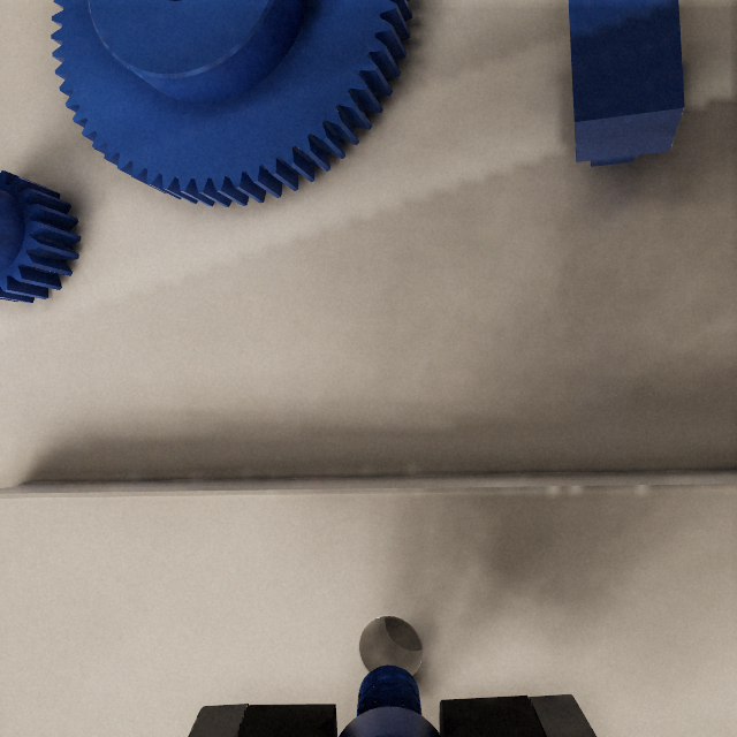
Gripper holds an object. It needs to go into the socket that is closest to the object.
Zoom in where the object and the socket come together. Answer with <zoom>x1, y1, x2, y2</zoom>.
<zoom>280, 547, 470, 737</zoom>
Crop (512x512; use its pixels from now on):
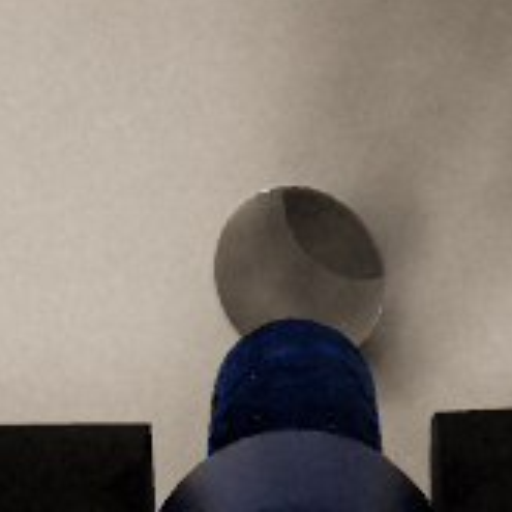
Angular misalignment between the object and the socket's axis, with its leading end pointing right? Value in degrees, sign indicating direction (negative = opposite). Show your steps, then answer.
Leading end at (293,397)
10 mm back along its center line: (295,480)
If it were straight, that would be at (238,478)
The difference has a component of 55.3 px right
At about 21.33 px/mm, that's 55.3 / 21.33 = 2.6 mm
Its tail end leans asin(2.6 / 10) = 15° that way, so its leading end points left
So: -15
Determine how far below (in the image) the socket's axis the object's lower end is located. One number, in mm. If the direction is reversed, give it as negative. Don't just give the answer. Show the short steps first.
Leading end at (293,397), socket at (297,276)
Gap along the axis ≈ 3.3 mm
Pushed straight in, it lands at (309,373)
Its miss has a component of 96.6 px toward the bottom of the picture
Scale that way ≈ 19.56 px/mm
Offset = 96.6 / 19.56 = 4.9 mm
So: 4.9
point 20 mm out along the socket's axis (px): (180,422)
